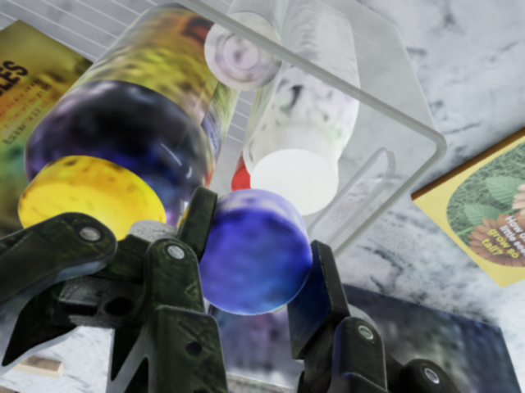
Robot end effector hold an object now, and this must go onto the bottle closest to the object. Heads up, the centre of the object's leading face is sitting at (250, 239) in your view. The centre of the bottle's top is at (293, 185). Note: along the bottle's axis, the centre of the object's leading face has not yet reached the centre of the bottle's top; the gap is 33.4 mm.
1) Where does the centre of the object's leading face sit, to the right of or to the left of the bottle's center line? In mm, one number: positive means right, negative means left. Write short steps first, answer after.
Leading end at (250, 239), bottle at (293, 185)
Gap along the axis ≈ 33.4 mm
Pushed straight on, it lands at (261, 179)
Its miss has a component of 32.7 px left
Scale that way ≈ 2.46 px/mm
Offset = 32.7 / 2.46 = 13.3 mm
Final answer: -13.3
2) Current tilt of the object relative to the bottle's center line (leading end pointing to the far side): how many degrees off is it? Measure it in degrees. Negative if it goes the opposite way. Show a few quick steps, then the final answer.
If it were straight, the object would be seen about 48° from end-on
It's seen about 30° from end-on
Its rear end leans 48 - 30 = 18° to the near side, so its leading end points to the far side
Final answer: 18
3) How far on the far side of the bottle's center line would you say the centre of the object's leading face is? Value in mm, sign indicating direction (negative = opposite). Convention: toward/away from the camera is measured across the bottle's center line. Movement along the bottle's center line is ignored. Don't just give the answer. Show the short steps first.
Leading end at (250, 239), bottle at (293, 185)
Gap along the axis ≈ 33.4 mm
Pushed straight on, it lands at (261, 179)
Its miss has a component of 1.1 px to the near side
Scale that way ≈ 1.88 px/mm
Offset = 1.1 / 1.88 = 0.6 mm
Final answer: -0.6
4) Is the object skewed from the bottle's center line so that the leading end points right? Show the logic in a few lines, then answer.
Leading end at (250, 239)
10 mm back along its center line: (250, 255)
If it were straight, that would be at (246, 261)
The difference has a component of 3.2 px right
At about 3.03 px/mm, that's 3.2 / 3.03 = 1.1 mm
Its rear end leans asin(1.1 / 10) = 6° that way, so its leading end points left
Final answer: no
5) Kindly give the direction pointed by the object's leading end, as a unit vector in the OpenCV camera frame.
[-0.02, -0.41, 0.91]
